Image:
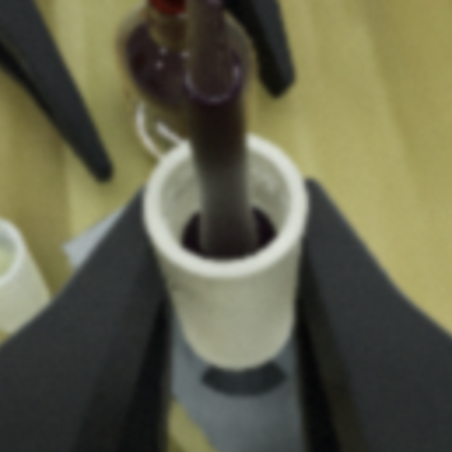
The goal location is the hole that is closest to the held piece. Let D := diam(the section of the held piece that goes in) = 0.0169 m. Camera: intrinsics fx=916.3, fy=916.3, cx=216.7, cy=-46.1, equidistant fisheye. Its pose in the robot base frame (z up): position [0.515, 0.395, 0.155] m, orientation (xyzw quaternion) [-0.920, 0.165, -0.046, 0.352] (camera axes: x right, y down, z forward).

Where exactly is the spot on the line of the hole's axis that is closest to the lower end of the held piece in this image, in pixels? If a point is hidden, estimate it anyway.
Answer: (242, 329)
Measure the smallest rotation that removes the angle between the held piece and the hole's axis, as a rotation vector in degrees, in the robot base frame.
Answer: [-1, 2, 0]
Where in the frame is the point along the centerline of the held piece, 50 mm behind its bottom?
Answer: (220, 160)
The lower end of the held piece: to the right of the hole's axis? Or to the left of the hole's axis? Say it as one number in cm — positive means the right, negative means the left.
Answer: -0.07
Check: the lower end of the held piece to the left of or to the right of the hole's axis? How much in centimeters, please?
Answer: left, 0.07 cm
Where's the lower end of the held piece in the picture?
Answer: (237, 317)
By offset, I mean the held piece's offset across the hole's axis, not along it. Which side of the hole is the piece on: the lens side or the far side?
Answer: the far side
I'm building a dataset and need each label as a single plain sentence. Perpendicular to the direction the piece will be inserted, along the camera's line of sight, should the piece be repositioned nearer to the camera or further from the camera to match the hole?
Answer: It should be repositioned nearer to the camera.
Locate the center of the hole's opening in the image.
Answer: (243, 341)
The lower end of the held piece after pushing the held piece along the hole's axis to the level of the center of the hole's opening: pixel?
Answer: (237, 330)
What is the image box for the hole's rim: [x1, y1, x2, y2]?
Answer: [184, 288, 301, 396]
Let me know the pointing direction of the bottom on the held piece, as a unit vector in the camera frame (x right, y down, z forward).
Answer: [0.05, 0.64, 0.76]
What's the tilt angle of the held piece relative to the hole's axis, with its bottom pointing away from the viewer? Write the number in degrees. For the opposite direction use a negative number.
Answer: +1
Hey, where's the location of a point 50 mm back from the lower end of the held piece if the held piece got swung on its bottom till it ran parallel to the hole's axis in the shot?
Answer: (230, 148)
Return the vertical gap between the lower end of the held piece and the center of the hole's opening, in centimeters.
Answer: 0.60 cm
